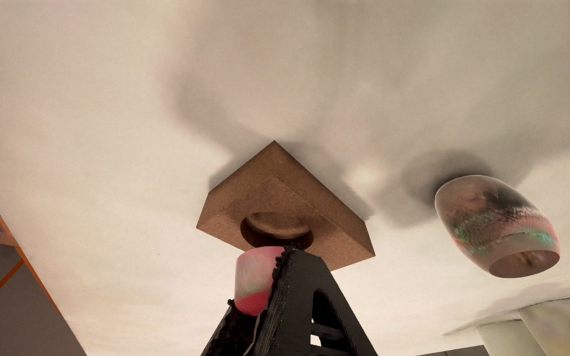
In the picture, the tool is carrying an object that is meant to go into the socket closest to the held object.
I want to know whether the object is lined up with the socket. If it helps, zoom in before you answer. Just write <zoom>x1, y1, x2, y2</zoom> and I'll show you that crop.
<zoom>240, 190, 370, 320</zoom>
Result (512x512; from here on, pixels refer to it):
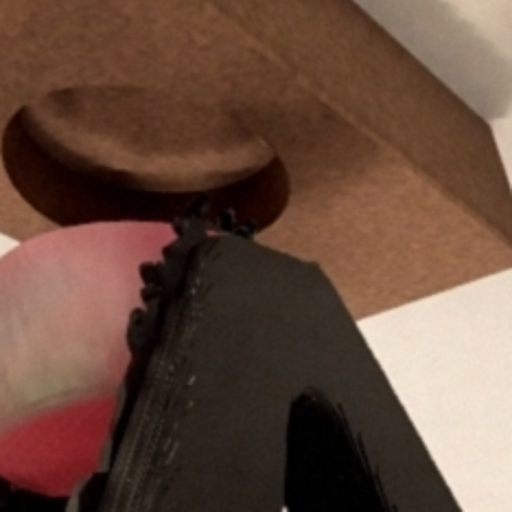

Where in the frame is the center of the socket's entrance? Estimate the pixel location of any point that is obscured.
(144, 179)

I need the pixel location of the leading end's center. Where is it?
(140, 299)

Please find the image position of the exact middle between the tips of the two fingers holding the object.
(161, 310)

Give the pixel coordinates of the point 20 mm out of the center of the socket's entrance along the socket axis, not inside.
(138, 365)

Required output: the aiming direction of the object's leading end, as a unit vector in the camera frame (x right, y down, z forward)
[-0.13, -0.68, 0.72]

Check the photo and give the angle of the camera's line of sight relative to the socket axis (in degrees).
58.3

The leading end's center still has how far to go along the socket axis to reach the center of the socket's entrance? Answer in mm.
13.5 mm

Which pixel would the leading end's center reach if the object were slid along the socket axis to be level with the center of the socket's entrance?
(144, 181)

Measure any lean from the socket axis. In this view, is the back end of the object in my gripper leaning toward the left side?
No

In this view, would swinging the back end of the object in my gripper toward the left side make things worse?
No
